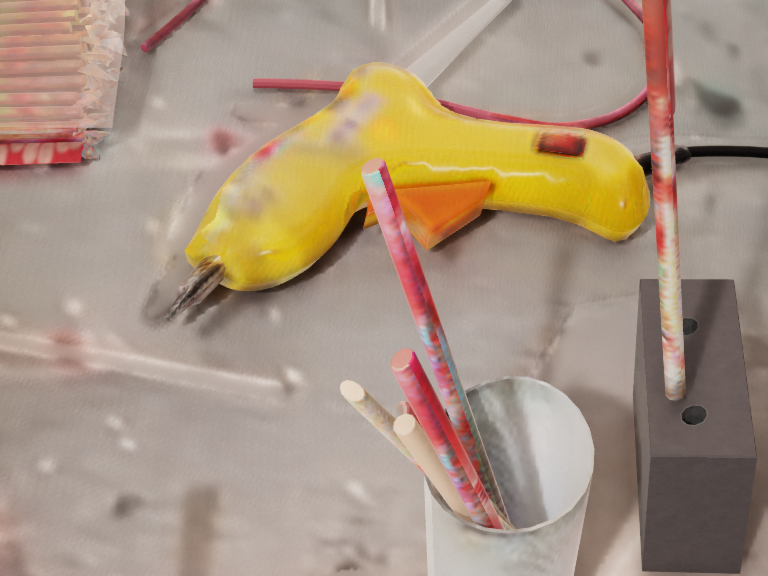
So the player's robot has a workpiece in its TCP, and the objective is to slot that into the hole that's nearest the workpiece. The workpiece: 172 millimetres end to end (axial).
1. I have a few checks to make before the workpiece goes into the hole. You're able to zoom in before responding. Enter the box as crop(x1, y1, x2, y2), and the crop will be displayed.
crop(590, 290, 760, 460)
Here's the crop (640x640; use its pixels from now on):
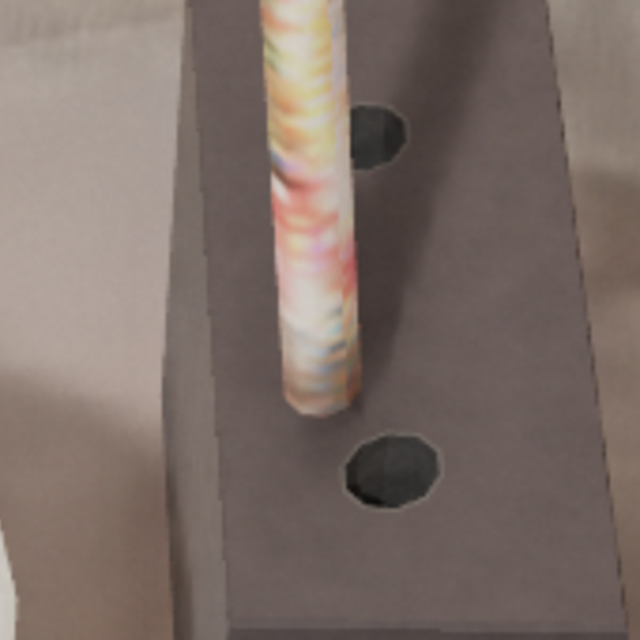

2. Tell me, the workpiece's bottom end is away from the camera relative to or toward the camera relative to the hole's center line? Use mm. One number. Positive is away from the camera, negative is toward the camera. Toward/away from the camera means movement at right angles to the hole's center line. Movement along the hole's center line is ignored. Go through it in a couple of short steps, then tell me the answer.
Bottom at (322, 391), hole at (392, 471)
Gap along the axis ≈ 2.8 mm
Pushed straight in, it lands at (319, 422)
Its miss has a component of 40.9 px away from the camera
Scale that way ≈ 11.86 px/mm
Offset = 40.9 / 11.86 = 3.4 mm
Answer: 3.4

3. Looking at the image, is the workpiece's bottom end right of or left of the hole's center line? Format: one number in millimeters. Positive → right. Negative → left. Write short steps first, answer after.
Bottom at (322, 391), hole at (392, 471)
Gap along the axis ≈ 2.8 mm
Pushed straight in, it lands at (319, 422)
Its miss has a component of 76.4 px left
Scale that way ≈ 16.56 px/mm
Offset = 76.4 / 16.56 = 4.6 mm
Answer: -4.6

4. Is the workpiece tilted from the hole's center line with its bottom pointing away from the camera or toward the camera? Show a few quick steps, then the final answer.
Bottom at (322, 391)
20 mm back along its center line: (311, 178)
If it were straight, that would be at (343, 159)
The difference has a component of 20.3 px toward the camera
At about 11.77 px/mm, that's 20.3 / 11.77 = 1.7 mm
Its top leans asin(1.7 / 20) = 5° that way, so its bottom points away from the camera
Answer: Away

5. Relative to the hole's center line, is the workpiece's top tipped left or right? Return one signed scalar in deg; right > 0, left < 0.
-5
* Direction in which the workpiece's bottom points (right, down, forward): [0.17, 0.68, 0.71]
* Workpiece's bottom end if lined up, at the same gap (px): (395, 440)
